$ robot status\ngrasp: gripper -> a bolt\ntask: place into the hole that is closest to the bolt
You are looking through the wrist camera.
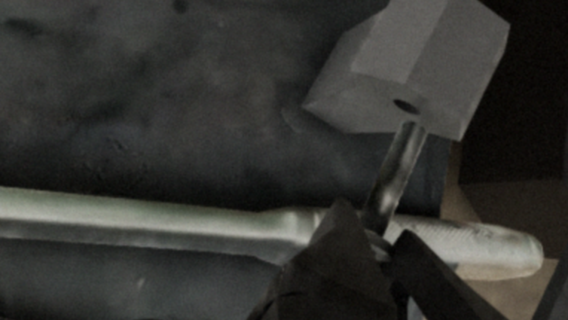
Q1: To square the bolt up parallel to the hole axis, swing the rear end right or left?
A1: Left

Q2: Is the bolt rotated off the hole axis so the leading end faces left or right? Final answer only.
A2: Left

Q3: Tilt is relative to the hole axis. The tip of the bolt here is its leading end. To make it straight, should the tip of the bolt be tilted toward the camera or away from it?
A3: The tip should be tilted 7° toward the camera.

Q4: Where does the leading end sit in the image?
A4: [415, 126]

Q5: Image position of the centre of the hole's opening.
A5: [406, 107]

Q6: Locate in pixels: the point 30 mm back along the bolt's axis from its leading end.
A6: [372, 225]

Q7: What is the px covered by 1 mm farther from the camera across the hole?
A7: 1.0

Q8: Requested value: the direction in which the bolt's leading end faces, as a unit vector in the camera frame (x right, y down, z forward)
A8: [0.37, -0.82, 0.44]

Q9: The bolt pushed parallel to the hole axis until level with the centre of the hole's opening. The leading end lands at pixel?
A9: [421, 114]

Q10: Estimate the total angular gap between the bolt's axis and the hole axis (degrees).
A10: 8°
